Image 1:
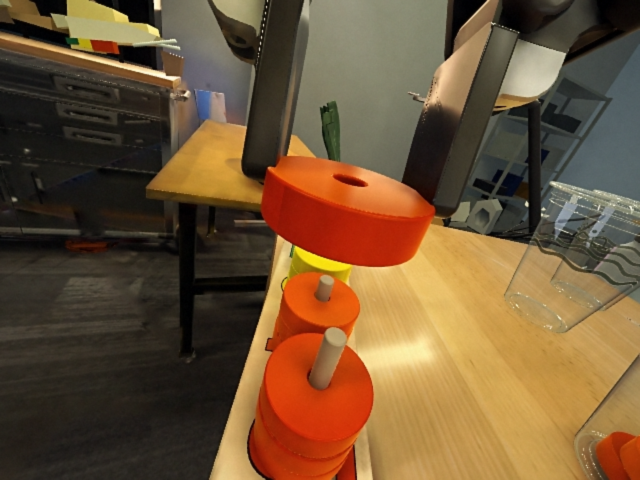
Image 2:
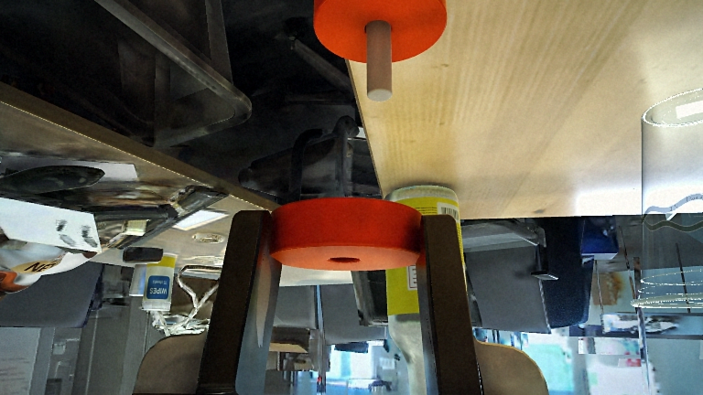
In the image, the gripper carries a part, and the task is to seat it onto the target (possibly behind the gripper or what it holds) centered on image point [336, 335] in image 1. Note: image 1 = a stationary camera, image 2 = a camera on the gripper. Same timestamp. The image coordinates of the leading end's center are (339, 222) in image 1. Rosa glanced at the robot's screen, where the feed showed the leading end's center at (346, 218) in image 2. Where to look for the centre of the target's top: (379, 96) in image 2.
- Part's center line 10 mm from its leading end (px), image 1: (351, 181)
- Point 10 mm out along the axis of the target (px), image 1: (346, 310)
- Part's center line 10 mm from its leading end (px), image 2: (346, 259)
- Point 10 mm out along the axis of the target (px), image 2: (380, 130)
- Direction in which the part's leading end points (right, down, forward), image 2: [0.01, -0.96, 0.29]
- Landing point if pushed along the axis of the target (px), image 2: (347, 92)
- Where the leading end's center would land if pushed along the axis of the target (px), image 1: (308, 323)

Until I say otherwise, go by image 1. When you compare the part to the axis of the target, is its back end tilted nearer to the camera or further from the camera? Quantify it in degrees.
0°

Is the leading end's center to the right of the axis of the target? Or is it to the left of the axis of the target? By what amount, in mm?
8.9 mm left

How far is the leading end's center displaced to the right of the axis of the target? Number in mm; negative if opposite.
-8.9

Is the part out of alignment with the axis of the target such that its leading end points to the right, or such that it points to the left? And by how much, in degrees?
0°

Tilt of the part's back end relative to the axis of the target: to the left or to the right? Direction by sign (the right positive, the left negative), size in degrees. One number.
0
